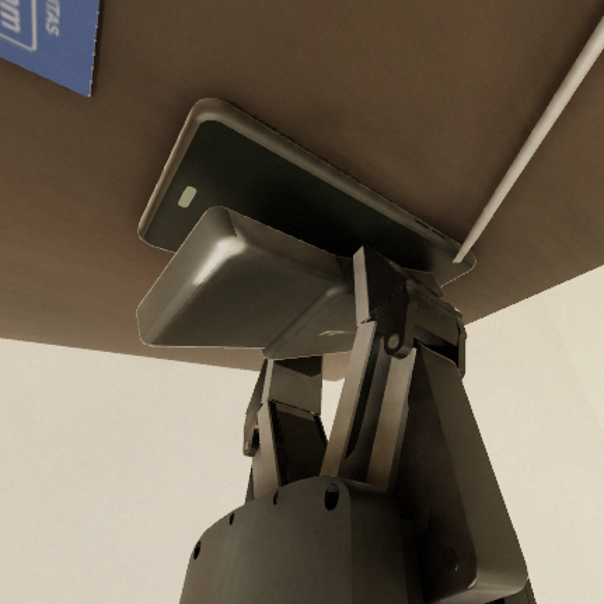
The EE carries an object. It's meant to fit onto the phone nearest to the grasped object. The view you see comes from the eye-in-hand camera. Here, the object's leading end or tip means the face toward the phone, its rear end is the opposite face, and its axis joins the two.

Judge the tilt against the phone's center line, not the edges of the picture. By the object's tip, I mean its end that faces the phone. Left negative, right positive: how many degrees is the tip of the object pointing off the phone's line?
-15.8°
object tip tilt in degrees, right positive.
-15.8
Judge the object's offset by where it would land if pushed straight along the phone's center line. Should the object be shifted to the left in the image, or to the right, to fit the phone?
It should be shifted to the right.
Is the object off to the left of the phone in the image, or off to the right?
It's off to the left.
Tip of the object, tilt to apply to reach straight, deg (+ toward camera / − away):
-2.6°
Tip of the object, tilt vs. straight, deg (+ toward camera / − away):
2.6°
